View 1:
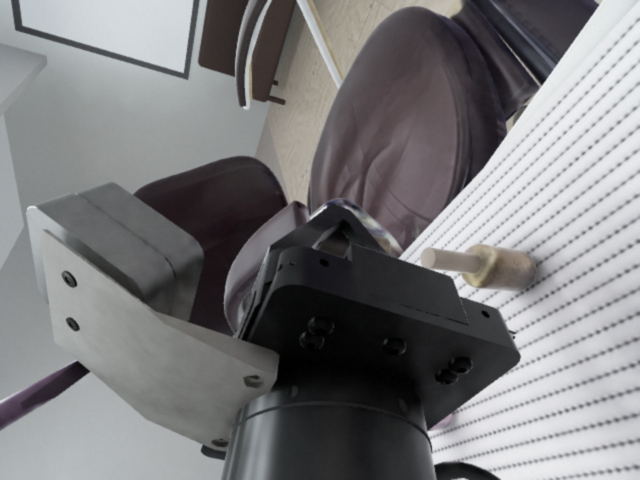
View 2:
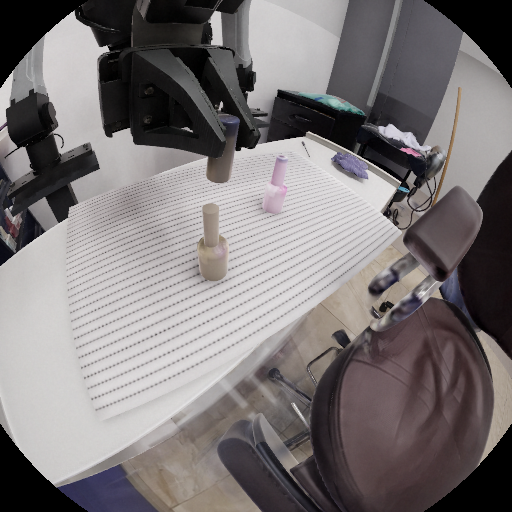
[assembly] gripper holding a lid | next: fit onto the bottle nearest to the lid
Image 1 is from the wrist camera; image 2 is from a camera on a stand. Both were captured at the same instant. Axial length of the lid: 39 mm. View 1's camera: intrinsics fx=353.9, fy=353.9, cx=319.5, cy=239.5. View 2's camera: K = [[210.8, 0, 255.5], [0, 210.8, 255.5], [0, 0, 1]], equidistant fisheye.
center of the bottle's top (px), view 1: [427, 257]
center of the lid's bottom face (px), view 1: [383, 252]
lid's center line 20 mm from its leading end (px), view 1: [349, 245]
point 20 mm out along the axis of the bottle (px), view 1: [397, 254]
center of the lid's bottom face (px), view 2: [218, 176]
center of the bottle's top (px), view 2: [210, 208]
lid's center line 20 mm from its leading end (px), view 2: [222, 148]
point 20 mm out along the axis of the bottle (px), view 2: [210, 183]
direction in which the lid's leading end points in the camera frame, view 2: [-0.21, 0.55, 0.81]
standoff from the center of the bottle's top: 26 mm
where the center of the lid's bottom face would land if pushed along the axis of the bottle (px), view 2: [217, 209]
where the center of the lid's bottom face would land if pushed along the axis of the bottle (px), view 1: [421, 257]
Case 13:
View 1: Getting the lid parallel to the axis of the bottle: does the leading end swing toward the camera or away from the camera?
away
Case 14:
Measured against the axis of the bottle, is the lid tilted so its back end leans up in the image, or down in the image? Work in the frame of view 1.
up
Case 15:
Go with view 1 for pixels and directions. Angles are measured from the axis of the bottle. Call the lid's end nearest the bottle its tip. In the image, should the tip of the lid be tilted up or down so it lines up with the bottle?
up
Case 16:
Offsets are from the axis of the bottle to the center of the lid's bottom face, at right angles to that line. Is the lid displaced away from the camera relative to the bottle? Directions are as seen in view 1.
Yes
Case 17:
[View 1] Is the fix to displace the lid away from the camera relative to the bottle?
No
